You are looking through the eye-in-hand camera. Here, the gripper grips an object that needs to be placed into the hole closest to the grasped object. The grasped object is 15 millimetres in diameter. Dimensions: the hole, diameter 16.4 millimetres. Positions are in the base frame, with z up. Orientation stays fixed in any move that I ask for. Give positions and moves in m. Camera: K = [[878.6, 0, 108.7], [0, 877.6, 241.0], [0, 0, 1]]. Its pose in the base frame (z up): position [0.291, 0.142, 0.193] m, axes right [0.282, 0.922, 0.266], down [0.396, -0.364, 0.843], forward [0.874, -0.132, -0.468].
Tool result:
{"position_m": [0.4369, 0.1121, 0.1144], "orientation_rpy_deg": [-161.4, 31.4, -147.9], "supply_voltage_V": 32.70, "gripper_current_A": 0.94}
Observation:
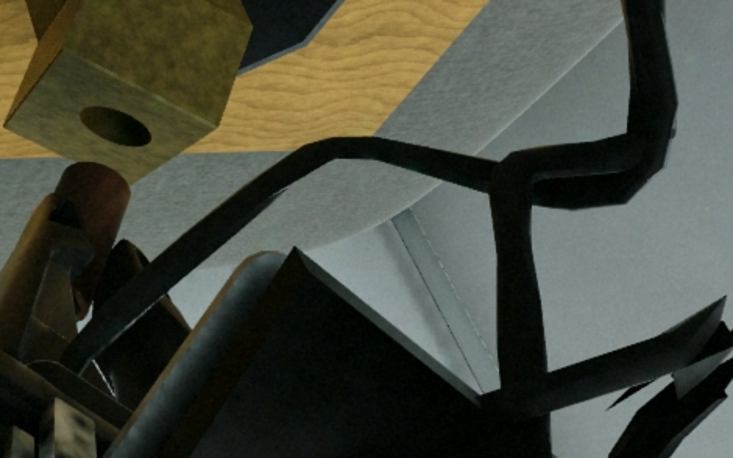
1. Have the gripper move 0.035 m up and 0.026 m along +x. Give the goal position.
[0.4629, 0.1121, 0.1494]

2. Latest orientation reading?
[-161.4, 31.4, -147.9]
